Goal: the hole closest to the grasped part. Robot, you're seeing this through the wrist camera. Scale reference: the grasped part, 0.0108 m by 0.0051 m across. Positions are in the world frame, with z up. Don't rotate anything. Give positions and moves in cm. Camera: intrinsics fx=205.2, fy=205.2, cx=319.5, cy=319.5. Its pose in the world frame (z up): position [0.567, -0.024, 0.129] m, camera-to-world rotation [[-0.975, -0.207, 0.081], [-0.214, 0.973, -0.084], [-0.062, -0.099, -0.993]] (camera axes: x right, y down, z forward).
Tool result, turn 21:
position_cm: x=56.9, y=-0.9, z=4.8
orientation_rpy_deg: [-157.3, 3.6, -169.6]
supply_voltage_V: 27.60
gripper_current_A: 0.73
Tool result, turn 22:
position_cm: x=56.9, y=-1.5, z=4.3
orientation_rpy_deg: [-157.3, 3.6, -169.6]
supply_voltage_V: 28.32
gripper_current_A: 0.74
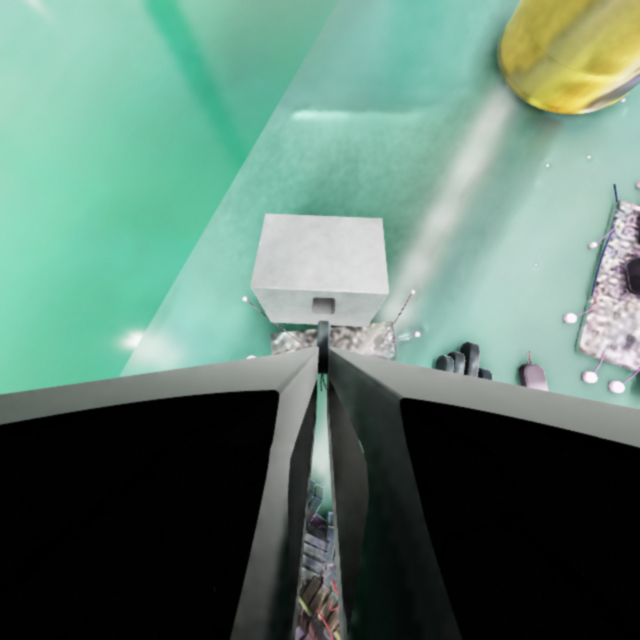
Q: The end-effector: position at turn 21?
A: x=56.9, y=-0.9, z=4.8
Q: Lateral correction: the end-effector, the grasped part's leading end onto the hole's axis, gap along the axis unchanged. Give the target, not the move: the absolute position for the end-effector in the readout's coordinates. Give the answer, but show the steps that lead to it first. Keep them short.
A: Now at x=56.9, y=-1.5, z=4.3
Move by x=0.0, y=0.1, z=-0.2
x: 56.9 + 0.0 = 56.9
y: -1.5 + 0.1 = -1.4
z: 4.3 - 0.2 = 4.1
Answer: x=56.9, y=-1.4, z=4.1
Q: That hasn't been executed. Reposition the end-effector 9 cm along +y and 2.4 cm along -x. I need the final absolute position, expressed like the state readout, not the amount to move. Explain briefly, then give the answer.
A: Now at x=56.9, y=-1.5, z=4.3
Move by x=-2.4, y=9.0, z=0.0
x: 56.9 - 2.4 = 54.5
y: -1.5 + 9.0 = 7.5
z: 4.3 + 0.0 = 4.3
Answer: x=54.5, y=7.5, z=4.3
